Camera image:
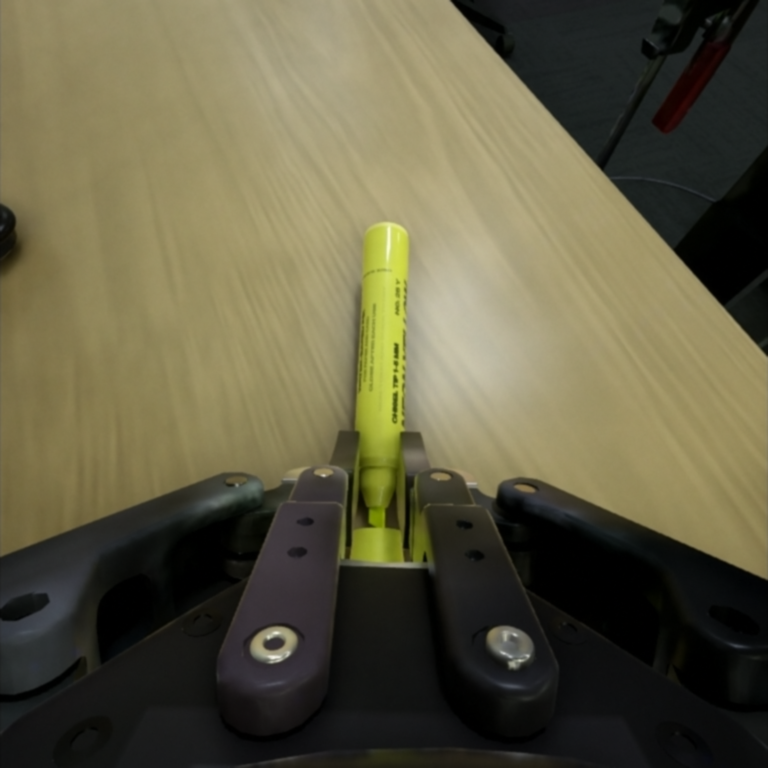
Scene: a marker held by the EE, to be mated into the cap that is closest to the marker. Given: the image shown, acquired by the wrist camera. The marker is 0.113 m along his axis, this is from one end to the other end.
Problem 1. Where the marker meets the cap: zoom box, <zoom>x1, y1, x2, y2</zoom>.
<zoom>300, 440, 440, 580</zoom>
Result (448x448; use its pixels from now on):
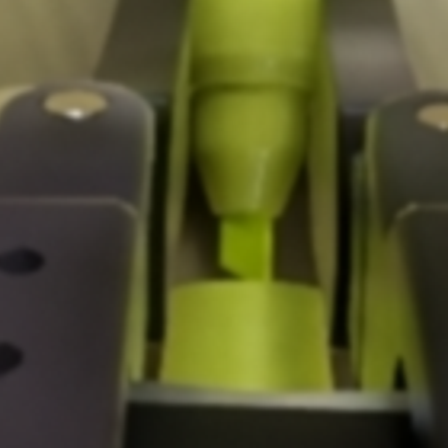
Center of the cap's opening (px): [246, 293]
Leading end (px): [253, 292]
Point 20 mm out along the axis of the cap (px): [249, 90]

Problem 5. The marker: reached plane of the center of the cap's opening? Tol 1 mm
Yes
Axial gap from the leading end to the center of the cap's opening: 0.8 mm
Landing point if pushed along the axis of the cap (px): [253, 300]

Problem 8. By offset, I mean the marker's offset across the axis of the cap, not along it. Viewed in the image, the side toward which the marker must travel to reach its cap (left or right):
Left

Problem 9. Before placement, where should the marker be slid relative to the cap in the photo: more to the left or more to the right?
It should be slid more to the left.

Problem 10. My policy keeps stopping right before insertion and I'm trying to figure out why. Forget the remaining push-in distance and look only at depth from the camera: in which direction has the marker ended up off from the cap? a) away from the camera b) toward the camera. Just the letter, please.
a

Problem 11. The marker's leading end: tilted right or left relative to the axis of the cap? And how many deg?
Left, 1°

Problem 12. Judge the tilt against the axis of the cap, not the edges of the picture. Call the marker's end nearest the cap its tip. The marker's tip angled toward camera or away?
away

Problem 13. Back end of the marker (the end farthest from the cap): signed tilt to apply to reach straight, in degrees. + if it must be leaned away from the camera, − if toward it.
7°
